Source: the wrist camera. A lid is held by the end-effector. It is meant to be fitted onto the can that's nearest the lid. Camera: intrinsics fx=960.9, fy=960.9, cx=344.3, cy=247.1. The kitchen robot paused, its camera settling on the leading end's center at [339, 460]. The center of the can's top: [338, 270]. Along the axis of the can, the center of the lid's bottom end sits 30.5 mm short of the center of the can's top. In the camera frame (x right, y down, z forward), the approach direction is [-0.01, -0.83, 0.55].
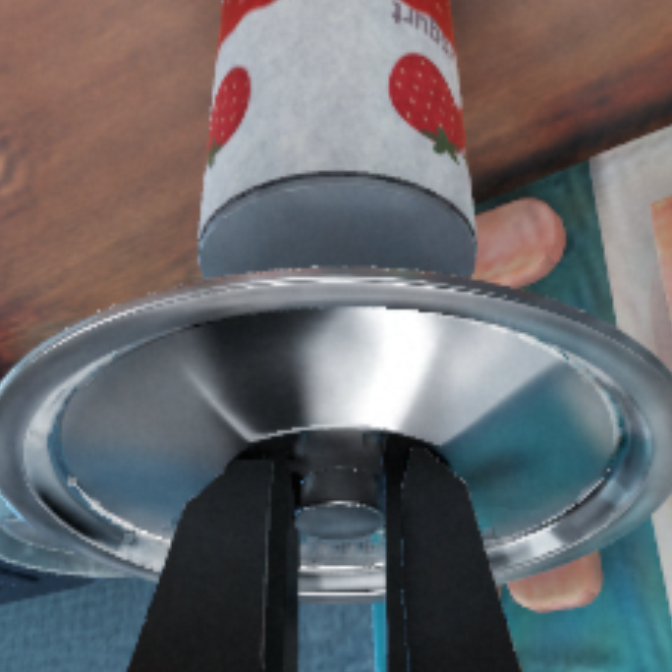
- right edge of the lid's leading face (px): [627, 458]
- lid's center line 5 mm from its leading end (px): [339, 492]
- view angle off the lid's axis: 63°
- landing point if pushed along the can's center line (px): [338, 282]

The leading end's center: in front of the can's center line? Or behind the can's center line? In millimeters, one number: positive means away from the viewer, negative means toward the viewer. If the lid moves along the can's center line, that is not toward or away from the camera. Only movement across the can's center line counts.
3.9

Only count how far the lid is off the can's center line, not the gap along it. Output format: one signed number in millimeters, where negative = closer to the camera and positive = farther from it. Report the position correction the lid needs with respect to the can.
-3.9

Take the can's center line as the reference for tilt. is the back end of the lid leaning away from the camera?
no

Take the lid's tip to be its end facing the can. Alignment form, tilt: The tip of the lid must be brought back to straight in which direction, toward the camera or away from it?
The tip must be brought back 6° toward the camera.
